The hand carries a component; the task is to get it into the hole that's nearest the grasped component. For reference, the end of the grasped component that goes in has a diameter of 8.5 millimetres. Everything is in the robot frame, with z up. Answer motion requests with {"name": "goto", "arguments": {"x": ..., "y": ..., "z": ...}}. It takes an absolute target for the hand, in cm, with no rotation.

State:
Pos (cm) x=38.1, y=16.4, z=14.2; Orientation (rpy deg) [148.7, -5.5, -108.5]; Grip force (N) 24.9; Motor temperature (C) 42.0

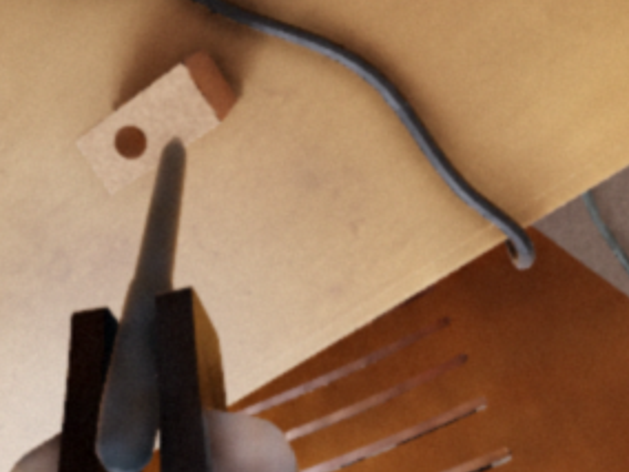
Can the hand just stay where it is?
{"name": "goto", "arguments": {"x": 38.1, "y": 16.4, "z": 14.2}}
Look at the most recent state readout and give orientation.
[148.7, -5.5, -108.5]
